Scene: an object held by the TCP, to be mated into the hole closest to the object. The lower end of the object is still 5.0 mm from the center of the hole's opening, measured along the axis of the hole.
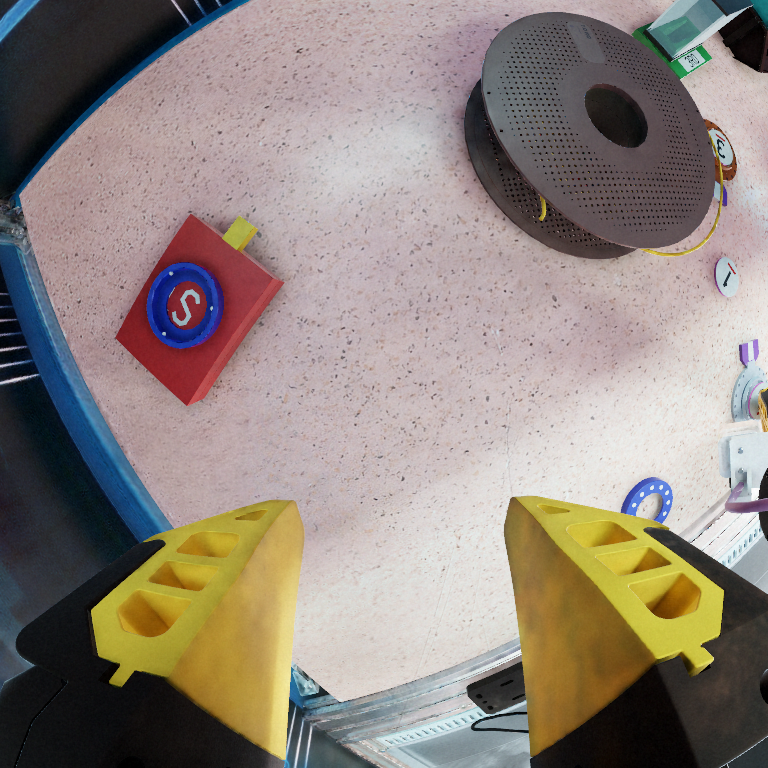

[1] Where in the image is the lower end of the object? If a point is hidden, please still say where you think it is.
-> (759, 400)
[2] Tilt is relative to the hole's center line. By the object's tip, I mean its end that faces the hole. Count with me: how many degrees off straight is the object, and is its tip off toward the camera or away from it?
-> 9 degrees, away from the camera.
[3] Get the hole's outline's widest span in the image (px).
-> 39
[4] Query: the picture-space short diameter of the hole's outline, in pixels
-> 19
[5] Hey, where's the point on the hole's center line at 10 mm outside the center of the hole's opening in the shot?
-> (763, 401)
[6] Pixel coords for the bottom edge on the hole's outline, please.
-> (752, 419)
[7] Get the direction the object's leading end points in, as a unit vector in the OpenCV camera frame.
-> [0.18, -0.21, 0.96]
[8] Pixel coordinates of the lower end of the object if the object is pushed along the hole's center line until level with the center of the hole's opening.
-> (756, 399)
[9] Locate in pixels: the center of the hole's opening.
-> (756, 399)
